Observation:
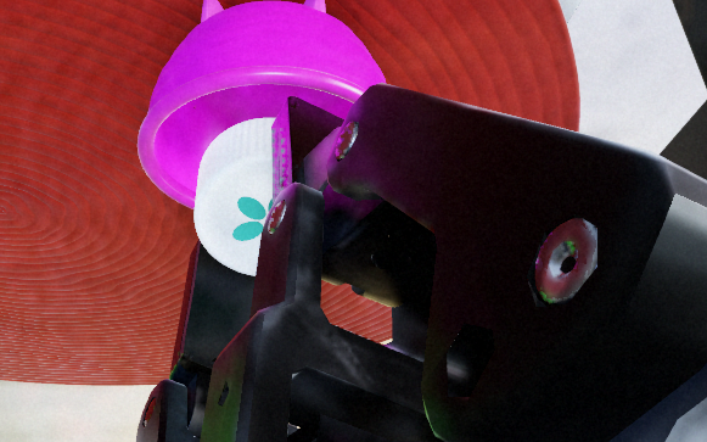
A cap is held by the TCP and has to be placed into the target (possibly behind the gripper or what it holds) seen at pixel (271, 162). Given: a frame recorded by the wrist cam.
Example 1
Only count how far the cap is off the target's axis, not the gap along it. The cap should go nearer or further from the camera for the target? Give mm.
Further, 6.3 mm.
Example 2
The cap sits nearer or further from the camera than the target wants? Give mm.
Nearer, 6.3 mm.
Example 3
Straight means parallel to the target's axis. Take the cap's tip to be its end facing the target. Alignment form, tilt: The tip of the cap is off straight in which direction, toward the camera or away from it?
The tip is off straight by 24° away from the camera.
